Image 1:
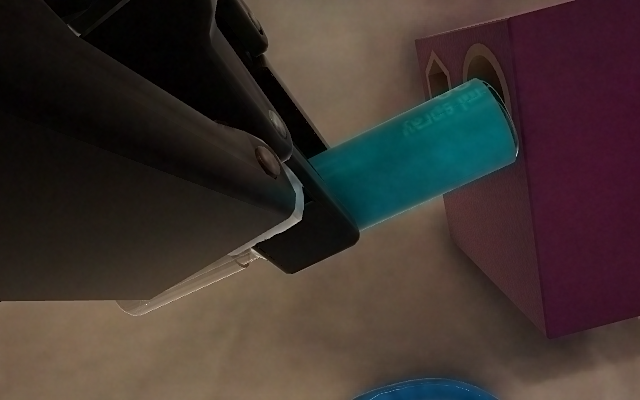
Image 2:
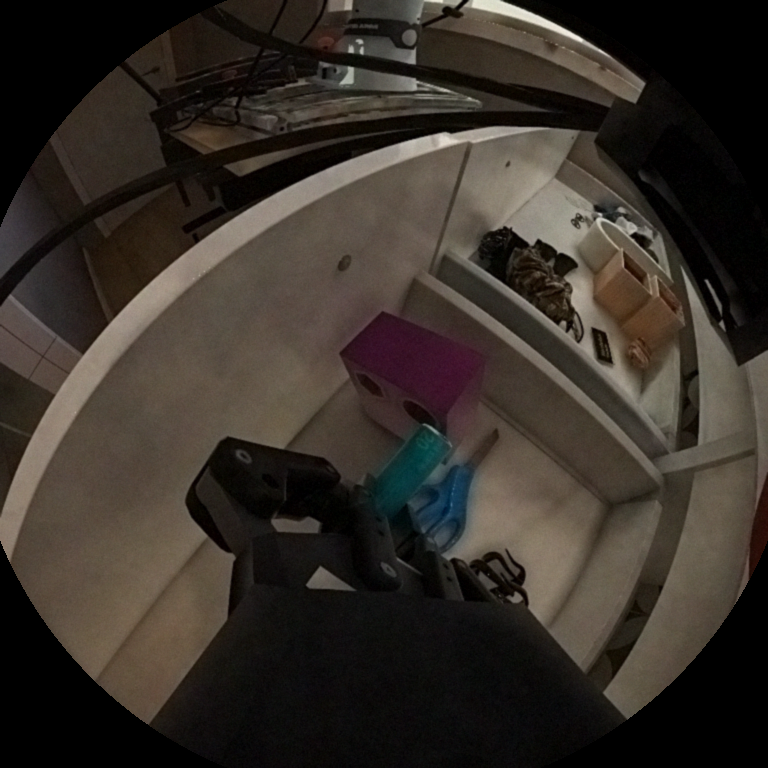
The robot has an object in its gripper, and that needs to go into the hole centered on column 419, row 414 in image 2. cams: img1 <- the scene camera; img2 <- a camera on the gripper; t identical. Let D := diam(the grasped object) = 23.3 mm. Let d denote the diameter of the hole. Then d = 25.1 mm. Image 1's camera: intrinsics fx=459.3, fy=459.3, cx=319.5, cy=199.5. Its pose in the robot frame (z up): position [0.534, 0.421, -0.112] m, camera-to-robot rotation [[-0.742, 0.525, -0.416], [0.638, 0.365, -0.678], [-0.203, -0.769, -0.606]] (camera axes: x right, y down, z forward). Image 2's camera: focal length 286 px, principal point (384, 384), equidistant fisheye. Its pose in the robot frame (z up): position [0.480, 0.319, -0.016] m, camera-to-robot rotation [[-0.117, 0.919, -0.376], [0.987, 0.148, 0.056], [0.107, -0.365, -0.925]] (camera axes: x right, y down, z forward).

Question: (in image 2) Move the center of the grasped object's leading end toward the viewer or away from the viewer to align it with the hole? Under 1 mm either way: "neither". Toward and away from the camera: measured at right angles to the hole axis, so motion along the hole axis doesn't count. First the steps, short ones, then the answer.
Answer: Image 2: leading end at (438, 433), hole at (419, 414)
Image 1: leading end at (500, 117), hole at (484, 99)
Let g be the gap along the axis, d the offset away from image 2's camera, and s the offset to the right in image 2
s ≈ 16.2 mm
In image 2 it looks 2.0 mm out along the axis: 0.94 g + 0.34 d - 0.02 s = 2.0
In image 1 it looks 5.2 mm across the axis (down is positive): 0.89 d + 0.45 s = 5.2
Solving: g = 3.3 mm, d = -2.3 mm
=> away
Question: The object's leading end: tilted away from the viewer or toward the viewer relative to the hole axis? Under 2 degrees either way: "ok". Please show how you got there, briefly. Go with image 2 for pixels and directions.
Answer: If it were straight, the object would be seen about 71° from end-on
It's seen about 84° from end-on
Its back end leans 84 - 71 = 13° away from the viewer, so its leading end points toward the viewer
=> toward
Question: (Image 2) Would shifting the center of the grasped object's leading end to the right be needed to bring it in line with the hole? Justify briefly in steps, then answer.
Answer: Leading end at (438, 433), hole at (419, 414)
Gap along the axis ≈ 3.3 mm
Pushed straight in, it lands at (441, 429)
Its miss has a component of 27.0 px to the right
Scale that way ≈ 1.67 px/mm
Offset = 27.0 / 1.67 = 16.2 mm
=> no
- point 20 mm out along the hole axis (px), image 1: (416, 117)
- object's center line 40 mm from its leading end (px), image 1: (356, 184)
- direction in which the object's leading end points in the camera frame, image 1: [0.89, -0.42, -0.16]
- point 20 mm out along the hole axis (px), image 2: (399, 439)
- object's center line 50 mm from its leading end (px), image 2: (383, 498)
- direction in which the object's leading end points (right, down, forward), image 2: [0.64, -0.76, 0.12]
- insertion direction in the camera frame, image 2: [0.62, -0.70, 0.35]
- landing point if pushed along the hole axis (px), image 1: (512, 114)
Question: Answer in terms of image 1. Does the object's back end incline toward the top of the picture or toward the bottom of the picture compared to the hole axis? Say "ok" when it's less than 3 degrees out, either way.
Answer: down
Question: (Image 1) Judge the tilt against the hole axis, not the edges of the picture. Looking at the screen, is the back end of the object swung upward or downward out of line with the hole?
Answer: downward
